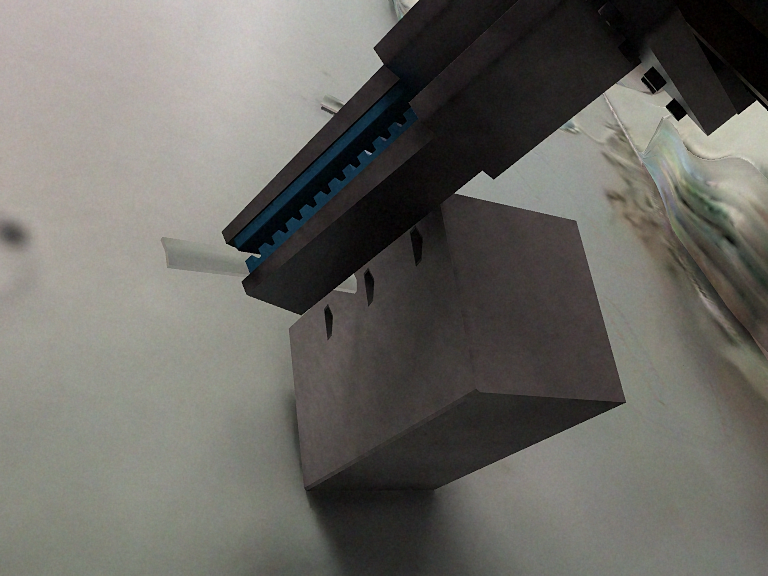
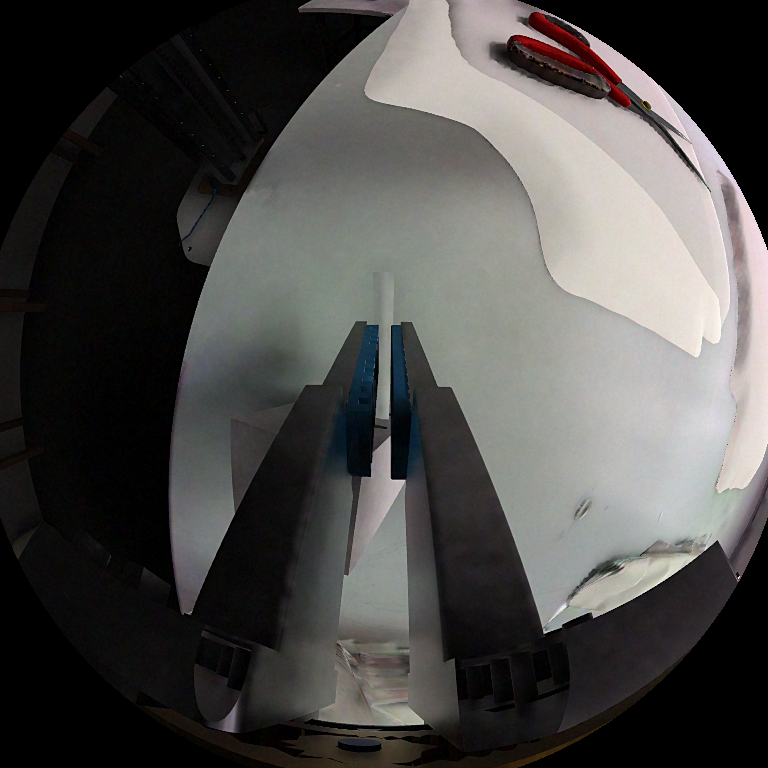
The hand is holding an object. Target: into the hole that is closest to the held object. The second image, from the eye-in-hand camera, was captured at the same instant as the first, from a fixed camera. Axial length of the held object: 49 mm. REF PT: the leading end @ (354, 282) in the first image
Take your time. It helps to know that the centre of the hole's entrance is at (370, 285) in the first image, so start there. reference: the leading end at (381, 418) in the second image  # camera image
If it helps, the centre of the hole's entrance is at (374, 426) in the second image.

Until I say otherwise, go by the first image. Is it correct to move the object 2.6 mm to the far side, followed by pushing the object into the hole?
Not yet. That move goes the wrong way. Tilt the object's rear end 12° to the far side, pivoting on its leading end. Move the object 2.6 mm to the near side. Then slide it straight in.
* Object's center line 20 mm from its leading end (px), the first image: (285, 271)
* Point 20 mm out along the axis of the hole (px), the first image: (291, 274)
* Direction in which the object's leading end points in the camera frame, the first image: [0.72, 0.12, 0.68]
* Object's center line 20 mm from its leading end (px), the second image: (382, 361)
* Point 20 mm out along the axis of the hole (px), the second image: (383, 367)
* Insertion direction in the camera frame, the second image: [-0.15, 0.98, 0.13]
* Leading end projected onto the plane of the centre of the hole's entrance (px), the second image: (380, 425)
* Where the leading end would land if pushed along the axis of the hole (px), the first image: (364, 283)

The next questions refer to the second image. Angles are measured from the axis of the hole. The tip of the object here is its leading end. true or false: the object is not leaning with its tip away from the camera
false

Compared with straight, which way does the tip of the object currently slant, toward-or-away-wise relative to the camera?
Away from the camera
